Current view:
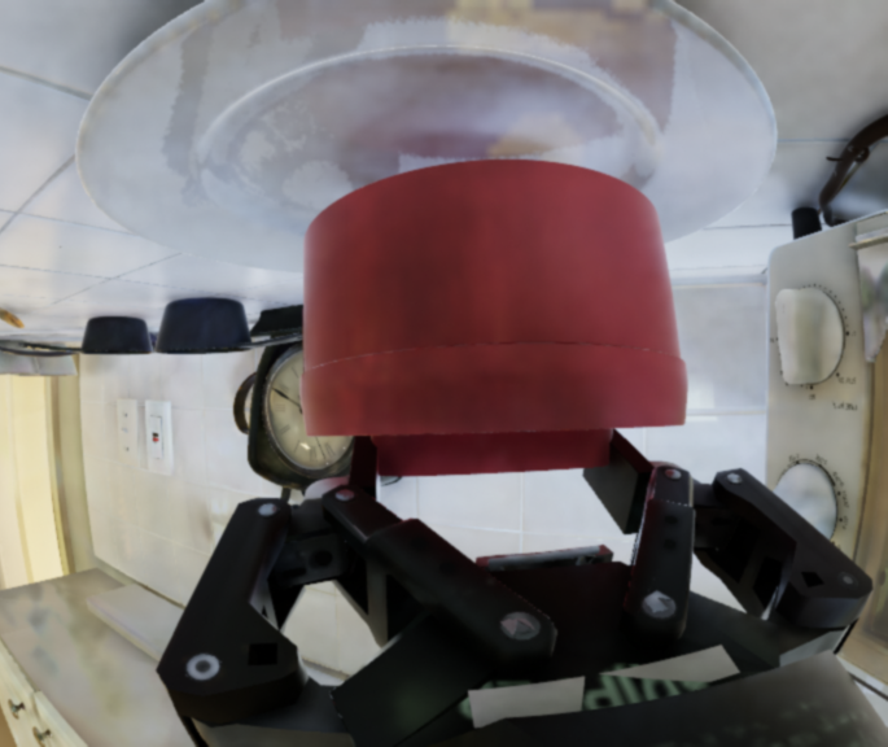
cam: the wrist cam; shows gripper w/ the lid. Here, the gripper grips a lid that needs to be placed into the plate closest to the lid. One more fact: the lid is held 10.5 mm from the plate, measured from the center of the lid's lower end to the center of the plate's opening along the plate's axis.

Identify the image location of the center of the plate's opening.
(428, 209)

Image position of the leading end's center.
(482, 247)

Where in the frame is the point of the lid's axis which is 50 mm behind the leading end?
(491, 397)

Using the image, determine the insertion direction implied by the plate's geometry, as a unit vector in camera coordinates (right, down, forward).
[-0.02, -1.00, 0.01]

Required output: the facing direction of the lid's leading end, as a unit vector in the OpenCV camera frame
[-0.02, -0.99, 0.11]

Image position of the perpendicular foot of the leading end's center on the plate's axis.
(429, 240)

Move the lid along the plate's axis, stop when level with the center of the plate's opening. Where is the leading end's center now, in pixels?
(480, 217)

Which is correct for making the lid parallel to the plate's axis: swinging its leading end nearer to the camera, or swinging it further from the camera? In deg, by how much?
Nearer, 5°

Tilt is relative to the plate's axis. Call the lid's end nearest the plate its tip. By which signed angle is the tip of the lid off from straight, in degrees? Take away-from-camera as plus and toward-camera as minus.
+5°

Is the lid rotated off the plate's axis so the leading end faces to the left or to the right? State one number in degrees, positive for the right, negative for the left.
-1

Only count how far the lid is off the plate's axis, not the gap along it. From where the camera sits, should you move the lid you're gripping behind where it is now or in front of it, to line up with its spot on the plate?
In front
